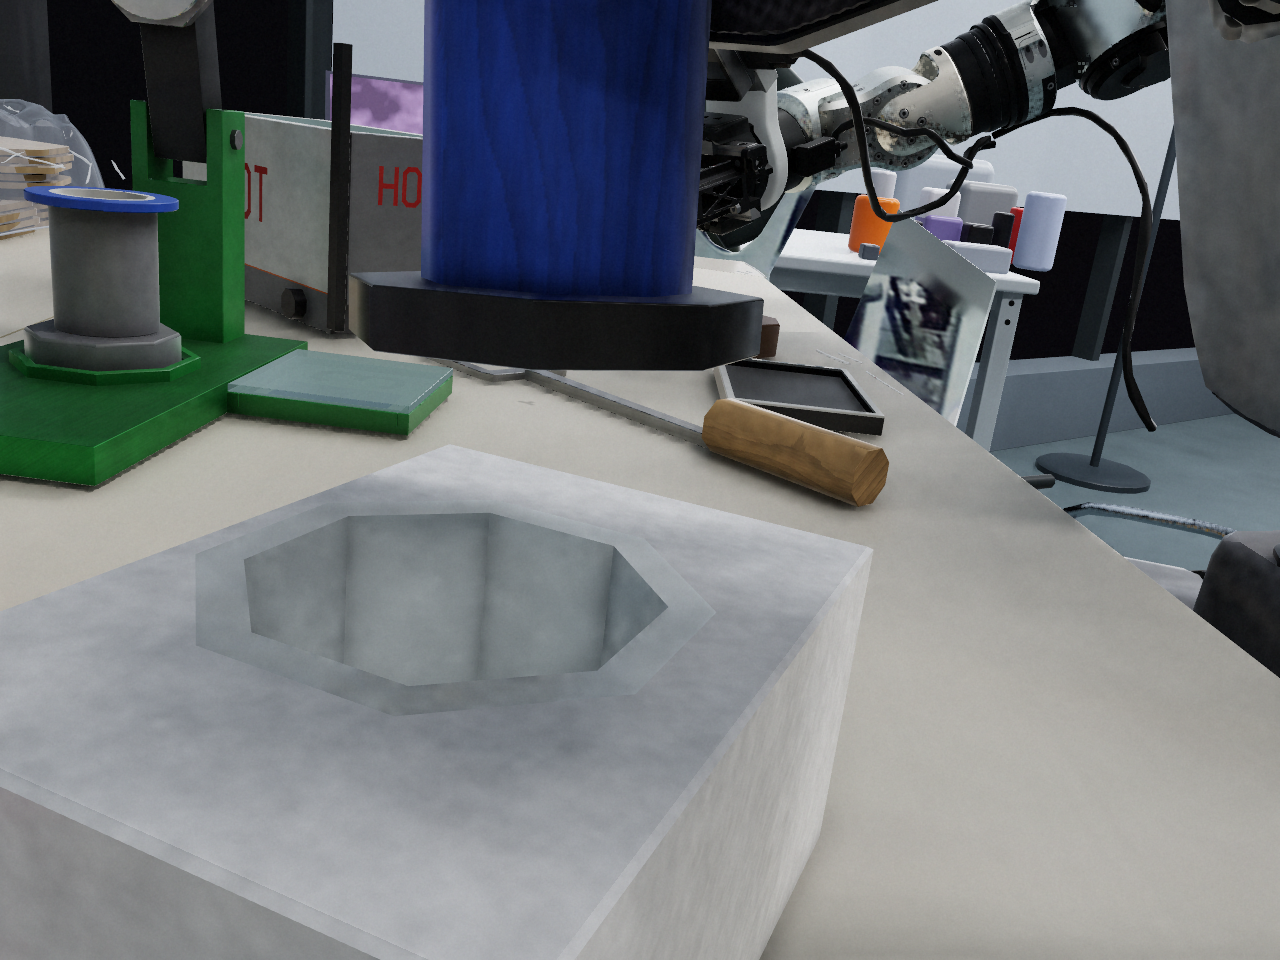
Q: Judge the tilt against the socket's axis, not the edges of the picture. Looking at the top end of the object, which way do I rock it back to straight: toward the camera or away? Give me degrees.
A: Toward the camera, 5°
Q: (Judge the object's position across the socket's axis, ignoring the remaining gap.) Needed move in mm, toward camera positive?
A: 5 mm
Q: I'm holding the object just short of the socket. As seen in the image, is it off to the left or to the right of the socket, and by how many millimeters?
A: To the right, 10 mm
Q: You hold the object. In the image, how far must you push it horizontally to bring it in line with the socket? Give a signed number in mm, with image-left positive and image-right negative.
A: +10 mm
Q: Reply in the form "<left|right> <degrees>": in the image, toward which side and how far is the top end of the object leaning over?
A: left 3
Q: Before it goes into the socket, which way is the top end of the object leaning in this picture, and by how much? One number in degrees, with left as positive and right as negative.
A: 3°
